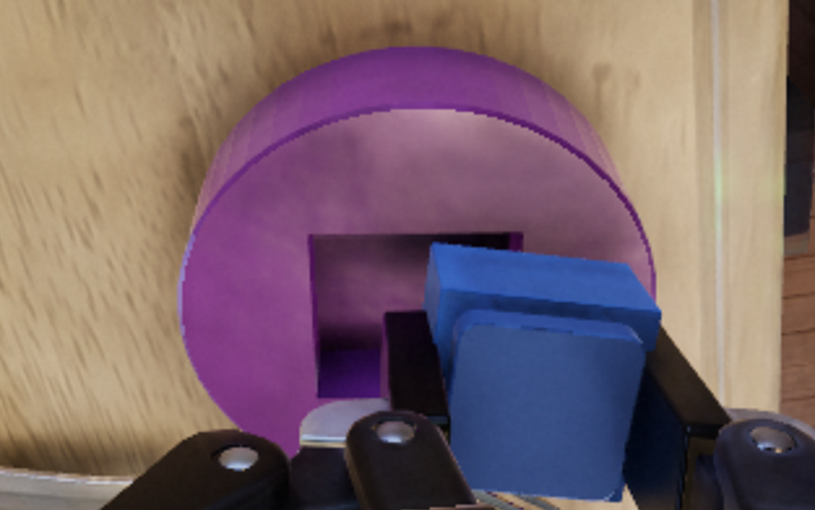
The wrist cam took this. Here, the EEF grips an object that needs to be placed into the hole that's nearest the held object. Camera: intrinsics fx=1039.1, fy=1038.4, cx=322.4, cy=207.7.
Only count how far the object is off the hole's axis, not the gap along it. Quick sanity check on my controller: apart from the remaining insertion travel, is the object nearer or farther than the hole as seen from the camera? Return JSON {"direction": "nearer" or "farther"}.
{"direction": "nearer"}

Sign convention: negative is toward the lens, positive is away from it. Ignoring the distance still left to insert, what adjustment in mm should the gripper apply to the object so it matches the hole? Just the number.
1

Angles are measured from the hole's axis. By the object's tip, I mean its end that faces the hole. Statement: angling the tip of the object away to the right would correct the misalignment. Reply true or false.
true

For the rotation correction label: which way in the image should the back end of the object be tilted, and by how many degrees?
Left, 3°

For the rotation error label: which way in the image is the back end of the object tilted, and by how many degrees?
Right, 3°

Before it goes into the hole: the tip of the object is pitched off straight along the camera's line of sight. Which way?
Away from the lens

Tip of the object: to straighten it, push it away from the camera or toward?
Toward

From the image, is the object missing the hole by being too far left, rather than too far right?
No

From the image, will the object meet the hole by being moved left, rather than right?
Yes

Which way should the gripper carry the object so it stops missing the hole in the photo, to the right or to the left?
It should carry it to the left.

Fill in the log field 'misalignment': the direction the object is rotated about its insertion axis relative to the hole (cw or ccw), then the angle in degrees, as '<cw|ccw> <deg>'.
cw 8

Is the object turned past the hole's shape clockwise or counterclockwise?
clockwise

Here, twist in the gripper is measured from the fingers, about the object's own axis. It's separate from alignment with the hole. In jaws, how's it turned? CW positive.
+5°

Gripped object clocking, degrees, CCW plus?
-5°
